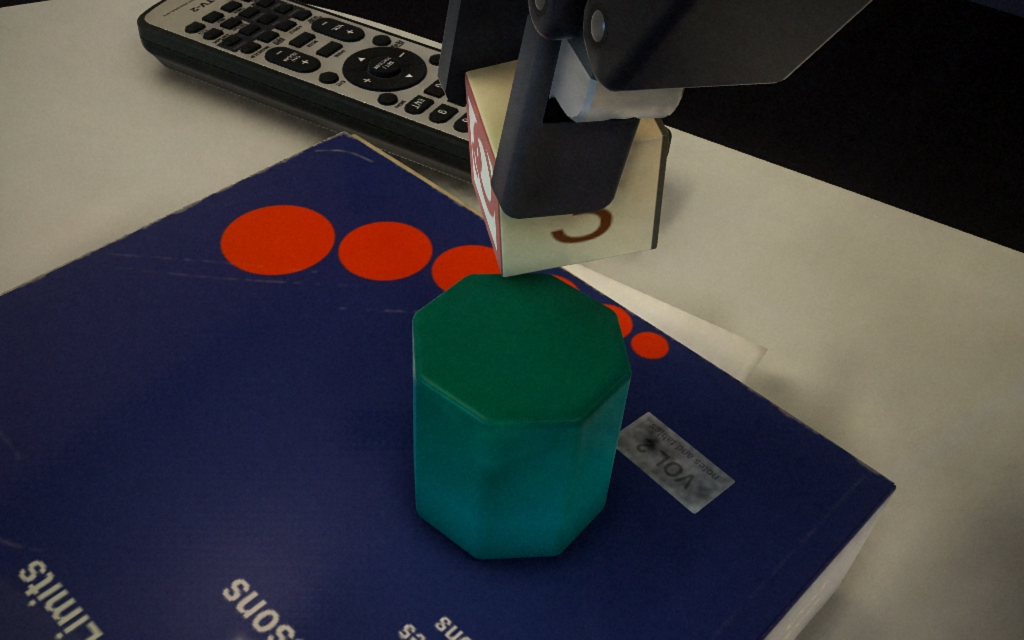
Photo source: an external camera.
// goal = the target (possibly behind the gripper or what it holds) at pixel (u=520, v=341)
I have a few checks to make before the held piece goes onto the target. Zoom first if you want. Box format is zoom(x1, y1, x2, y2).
zoom(290, 0, 780, 490)
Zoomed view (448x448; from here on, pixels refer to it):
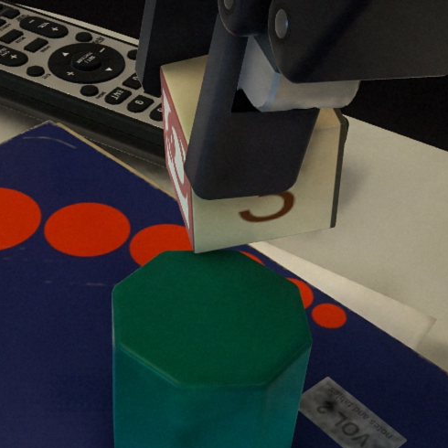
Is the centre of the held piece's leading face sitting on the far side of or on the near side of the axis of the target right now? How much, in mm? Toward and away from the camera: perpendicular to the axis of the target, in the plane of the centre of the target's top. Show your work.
Leading end at x=248, y=195, target at x=210, y=311
Gap along the axis ≈ 3.0 mm
Pushed straight on, it lands at x=246, y=206
Its miss has a component of 107.8 px to the far side
Scale that way ≈ 3.11 px/mm
Offset = 107.8 / 3.11 = 34.7 mm
Answer: far side, 34.7 mm
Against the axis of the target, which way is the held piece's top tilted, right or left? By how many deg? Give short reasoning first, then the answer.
Leading end at x=248, y=195
10 mm back along its center line: x=248, y=161
If it were straight, that would be at x=252, y=158
The difference has a component of 3.5 px left
At about 4.71 px/mm, that's 3.5 / 4.71 = 0.7 mm
Its top leans asin(0.7 / 10) = 4° that way, so its leading end points right
Answer: left, 4°
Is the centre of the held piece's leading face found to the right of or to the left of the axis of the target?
right
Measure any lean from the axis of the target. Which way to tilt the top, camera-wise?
Away from the camera.
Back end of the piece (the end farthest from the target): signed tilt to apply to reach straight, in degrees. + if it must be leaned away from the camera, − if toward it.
7°
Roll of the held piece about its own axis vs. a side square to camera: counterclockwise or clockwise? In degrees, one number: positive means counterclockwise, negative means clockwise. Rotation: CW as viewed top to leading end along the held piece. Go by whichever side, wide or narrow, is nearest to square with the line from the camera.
15
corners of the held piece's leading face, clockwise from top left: x=165, y=165, x=296, y=142, x=336, y=228, x=193, y=255
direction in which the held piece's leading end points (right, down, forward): [0.03, 0.65, 0.76]
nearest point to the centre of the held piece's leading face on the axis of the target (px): x=211, y=300
